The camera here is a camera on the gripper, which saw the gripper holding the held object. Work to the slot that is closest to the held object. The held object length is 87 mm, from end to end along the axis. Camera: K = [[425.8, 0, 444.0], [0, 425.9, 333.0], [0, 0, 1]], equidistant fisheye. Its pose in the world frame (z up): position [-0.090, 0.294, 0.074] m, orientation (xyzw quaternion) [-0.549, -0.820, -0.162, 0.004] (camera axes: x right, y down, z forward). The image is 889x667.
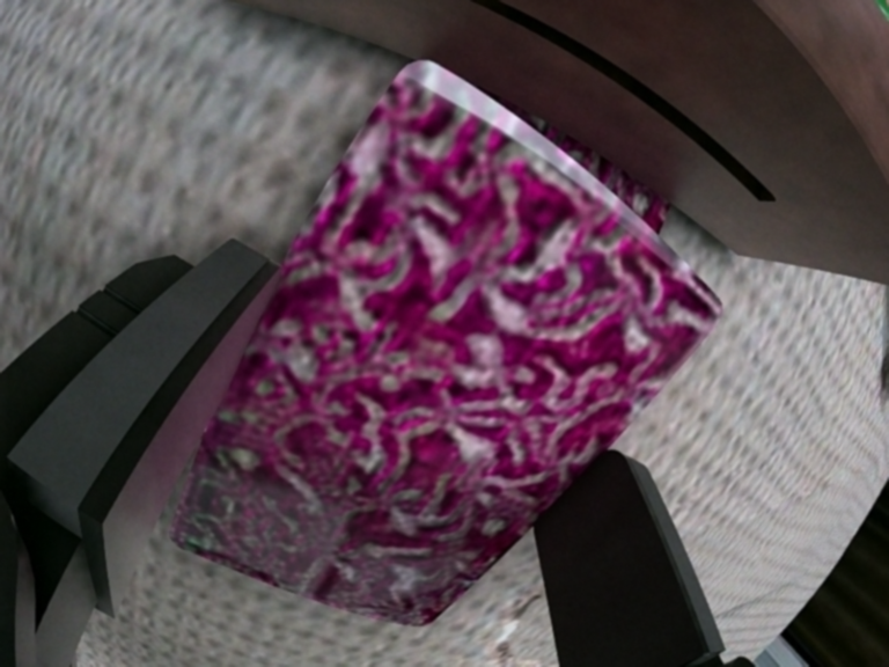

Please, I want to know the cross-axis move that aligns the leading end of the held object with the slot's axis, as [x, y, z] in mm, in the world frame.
[0.0, -3.6, 2.5]
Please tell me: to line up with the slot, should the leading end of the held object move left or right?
left
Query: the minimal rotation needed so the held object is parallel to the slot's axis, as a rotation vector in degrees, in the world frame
[0, -7, 9]
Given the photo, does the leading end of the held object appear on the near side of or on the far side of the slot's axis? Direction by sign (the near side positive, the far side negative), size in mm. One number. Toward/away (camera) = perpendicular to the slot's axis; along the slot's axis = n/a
-3.9
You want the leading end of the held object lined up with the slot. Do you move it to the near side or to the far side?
near side
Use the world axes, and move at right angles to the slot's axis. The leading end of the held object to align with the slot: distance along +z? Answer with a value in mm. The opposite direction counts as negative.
2.5
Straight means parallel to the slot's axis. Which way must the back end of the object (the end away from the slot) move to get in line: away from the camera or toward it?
Toward it
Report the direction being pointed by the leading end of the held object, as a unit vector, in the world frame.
[-0.98, 0.16, 0.12]
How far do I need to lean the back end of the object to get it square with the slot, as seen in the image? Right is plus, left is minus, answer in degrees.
11.3°
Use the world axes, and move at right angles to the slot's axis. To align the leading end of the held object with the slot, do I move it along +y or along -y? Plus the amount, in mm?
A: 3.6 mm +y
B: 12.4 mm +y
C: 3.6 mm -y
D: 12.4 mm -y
C
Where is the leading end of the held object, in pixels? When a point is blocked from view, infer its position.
(608, 189)
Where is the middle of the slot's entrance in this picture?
(631, 82)
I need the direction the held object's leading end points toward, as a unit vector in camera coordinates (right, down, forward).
[0.55, -0.80, -0.24]
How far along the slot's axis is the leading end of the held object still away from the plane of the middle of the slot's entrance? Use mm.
13.7 mm
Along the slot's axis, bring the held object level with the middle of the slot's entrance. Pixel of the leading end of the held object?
(641, 102)
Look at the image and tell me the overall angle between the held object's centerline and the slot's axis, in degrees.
11.6°
